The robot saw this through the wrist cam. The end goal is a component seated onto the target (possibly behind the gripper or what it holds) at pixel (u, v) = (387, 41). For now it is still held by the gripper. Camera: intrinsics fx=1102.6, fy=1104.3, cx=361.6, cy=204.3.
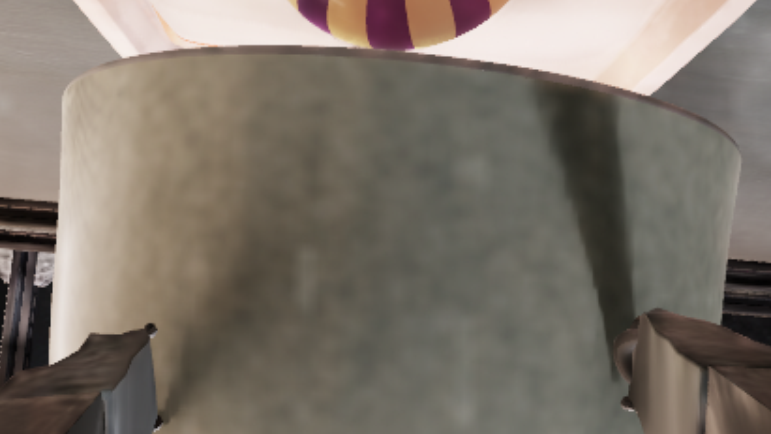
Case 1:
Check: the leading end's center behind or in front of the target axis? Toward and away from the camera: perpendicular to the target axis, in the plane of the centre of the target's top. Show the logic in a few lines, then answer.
Leading end at [397, 139], target at [387, 41]
Gap along the axis ≈ 17.8 mm
Pushed straight on, it lands at [405, 48]
Its miss has a component of 5.5 px away from the viewer
Scale that way ≈ 1.56 px/mm
Offset = 5.5 / 1.56 = 3.5 mm
Answer: Behind

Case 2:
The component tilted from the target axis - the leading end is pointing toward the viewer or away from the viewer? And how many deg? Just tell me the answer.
Toward, 1°

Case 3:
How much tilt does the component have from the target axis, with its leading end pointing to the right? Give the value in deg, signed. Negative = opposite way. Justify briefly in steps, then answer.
Leading end at [397, 139]
50 mm back along its center line: [375, 404]
If it were straight, that would be at [375, 404]
The difference has a component of 0.2 px to the left
At about 5.44 px/mm, that's 0.2 / 5.44 = 0.0 mm
Its rear end leans asin(0.0 / 50) = 0° that way
Answer: 0

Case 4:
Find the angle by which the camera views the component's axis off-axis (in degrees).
78°

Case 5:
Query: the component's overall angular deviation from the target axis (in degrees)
1°
